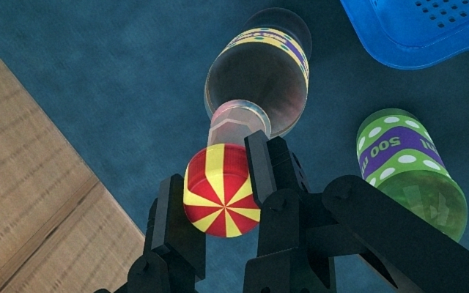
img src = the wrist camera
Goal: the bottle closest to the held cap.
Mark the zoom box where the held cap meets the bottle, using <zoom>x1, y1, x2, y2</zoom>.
<zoom>130, 100, 310, 280</zoom>
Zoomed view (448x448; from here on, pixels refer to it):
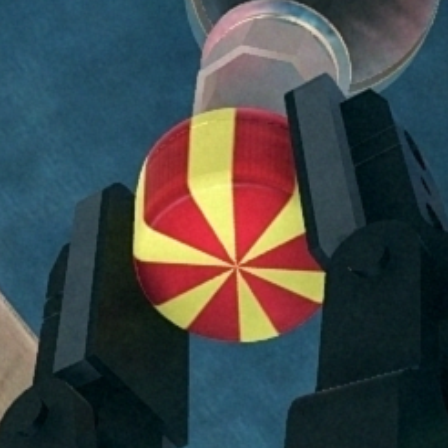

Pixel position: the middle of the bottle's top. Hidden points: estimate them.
(258, 111)

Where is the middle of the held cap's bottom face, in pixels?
(240, 196)

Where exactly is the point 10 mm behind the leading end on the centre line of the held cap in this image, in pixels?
(238, 233)

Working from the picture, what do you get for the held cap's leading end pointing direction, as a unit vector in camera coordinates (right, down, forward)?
[0.02, -0.48, 0.88]

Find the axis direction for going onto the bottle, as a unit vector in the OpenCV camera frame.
[0.17, -0.42, 0.89]

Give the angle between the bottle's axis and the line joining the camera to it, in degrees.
27

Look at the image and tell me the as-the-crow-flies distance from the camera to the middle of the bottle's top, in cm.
20.4 cm

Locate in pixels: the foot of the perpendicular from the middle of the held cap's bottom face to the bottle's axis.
(220, 204)

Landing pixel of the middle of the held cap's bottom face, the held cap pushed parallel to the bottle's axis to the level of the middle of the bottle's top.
(275, 104)

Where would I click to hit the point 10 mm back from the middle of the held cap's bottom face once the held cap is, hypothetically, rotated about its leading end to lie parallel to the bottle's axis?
(227, 229)

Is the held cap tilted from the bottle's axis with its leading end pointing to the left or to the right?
Left

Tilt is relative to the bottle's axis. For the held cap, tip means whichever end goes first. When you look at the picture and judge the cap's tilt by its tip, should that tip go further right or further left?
The tip should go further right.

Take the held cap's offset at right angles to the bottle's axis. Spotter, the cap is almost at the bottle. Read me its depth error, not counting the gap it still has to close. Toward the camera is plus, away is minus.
+3 mm

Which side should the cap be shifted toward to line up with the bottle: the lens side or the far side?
the far side
